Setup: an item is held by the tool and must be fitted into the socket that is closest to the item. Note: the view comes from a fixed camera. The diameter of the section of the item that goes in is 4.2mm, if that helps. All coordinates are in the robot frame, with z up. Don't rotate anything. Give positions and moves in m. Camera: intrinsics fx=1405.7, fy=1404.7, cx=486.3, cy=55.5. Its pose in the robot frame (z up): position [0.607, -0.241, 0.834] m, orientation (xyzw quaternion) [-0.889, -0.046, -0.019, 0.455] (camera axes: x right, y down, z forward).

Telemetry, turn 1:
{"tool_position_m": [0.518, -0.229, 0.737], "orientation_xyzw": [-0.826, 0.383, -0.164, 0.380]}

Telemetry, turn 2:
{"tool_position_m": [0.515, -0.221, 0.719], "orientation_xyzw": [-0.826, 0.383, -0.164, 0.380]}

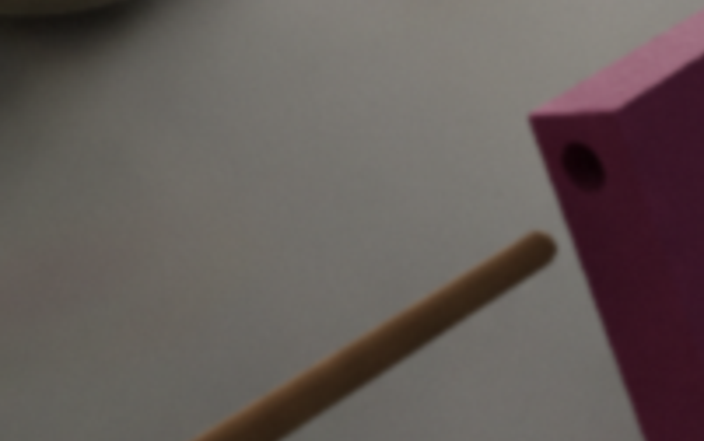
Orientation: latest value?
[-0.826, 0.383, -0.164, 0.380]
